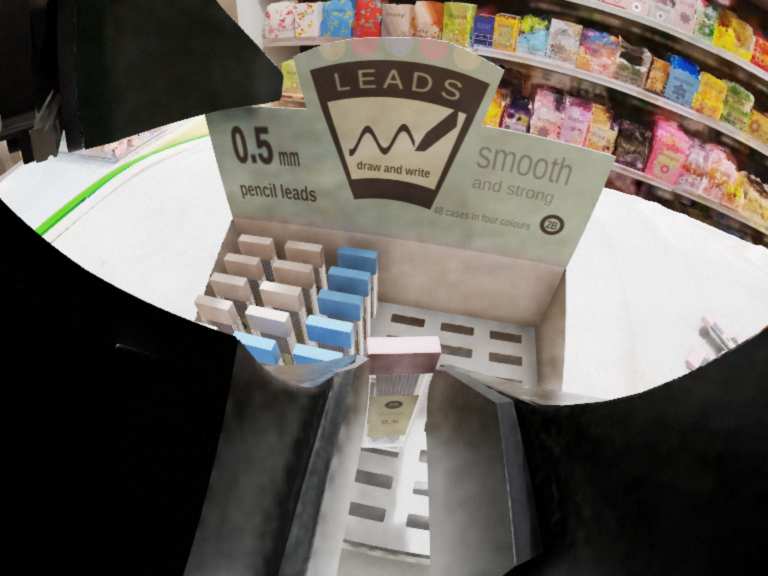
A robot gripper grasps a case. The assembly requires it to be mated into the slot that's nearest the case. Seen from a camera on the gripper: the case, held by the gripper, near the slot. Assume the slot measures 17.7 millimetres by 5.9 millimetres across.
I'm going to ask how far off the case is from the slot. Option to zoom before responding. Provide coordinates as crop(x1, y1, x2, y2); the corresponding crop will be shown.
crop(350, 340, 480, 470)
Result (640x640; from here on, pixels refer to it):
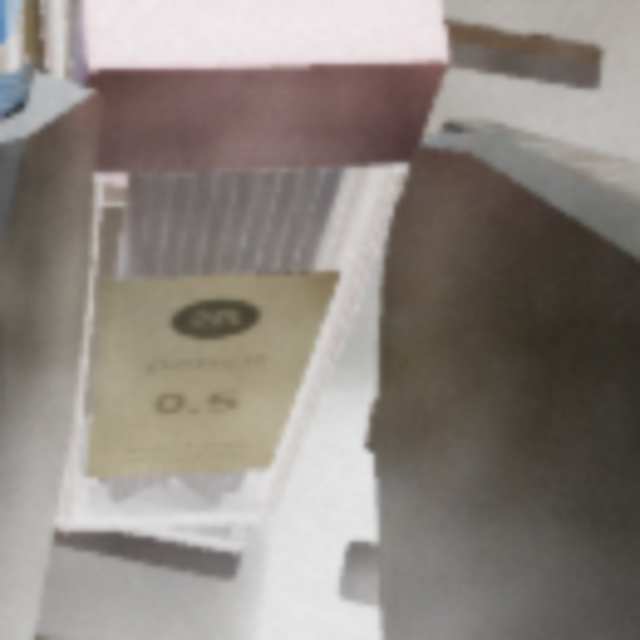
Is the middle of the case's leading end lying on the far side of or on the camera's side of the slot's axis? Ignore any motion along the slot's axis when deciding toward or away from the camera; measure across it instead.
far side
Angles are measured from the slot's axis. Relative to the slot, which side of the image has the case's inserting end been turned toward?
Left
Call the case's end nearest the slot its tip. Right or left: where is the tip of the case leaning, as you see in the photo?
left
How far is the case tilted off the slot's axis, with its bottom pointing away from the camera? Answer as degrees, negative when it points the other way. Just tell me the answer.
1.3
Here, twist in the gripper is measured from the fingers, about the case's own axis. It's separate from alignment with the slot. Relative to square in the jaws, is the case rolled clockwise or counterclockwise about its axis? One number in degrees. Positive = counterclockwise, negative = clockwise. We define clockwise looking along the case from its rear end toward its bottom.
9.4
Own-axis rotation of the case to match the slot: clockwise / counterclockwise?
clockwise
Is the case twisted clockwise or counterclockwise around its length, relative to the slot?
counterclockwise
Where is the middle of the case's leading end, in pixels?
(162, 500)
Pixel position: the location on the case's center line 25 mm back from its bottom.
(187, 391)
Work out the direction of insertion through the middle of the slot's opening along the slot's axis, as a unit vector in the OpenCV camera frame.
[-0.02, 0.69, 0.72]
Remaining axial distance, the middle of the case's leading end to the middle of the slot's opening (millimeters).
3.6 mm
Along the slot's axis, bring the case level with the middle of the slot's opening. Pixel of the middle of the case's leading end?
(162, 514)
